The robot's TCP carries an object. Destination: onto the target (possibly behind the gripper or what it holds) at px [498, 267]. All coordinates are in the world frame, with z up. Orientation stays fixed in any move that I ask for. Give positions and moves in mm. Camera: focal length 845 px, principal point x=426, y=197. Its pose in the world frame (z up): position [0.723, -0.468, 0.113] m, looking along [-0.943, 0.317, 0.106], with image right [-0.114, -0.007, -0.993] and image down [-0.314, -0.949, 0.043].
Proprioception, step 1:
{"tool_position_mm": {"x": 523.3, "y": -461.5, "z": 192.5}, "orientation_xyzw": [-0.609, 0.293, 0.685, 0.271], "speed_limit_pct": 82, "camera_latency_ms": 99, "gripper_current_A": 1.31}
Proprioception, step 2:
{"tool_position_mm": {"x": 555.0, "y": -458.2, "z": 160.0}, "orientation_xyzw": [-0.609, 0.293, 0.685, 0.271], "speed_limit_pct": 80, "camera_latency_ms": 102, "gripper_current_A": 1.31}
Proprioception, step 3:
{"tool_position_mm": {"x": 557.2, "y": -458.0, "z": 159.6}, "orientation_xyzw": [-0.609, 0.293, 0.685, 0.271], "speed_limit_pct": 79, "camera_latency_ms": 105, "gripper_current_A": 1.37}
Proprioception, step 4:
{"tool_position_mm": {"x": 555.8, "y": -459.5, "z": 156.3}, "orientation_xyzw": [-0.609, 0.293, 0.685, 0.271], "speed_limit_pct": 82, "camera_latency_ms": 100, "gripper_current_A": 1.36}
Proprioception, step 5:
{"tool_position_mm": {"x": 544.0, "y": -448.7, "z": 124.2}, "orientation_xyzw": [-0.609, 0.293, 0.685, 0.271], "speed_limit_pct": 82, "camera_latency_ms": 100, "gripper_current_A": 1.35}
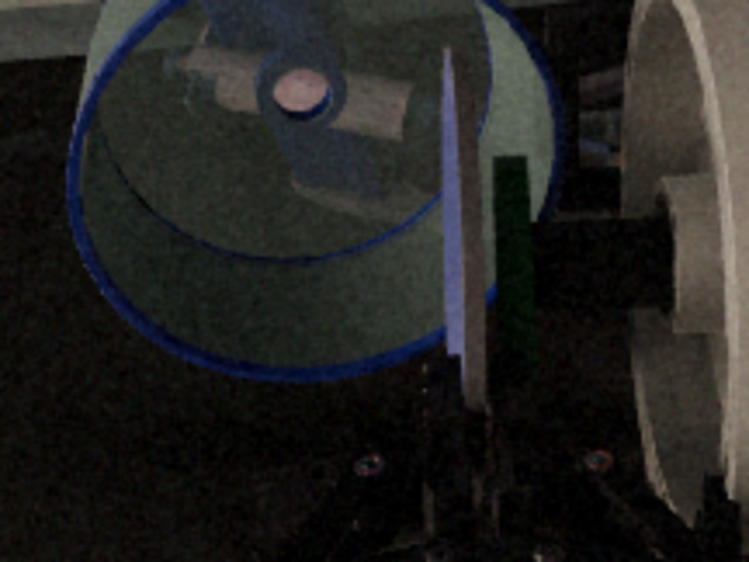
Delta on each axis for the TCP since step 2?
{"x": -11.0, "y": 9.5, "z": -35.8}
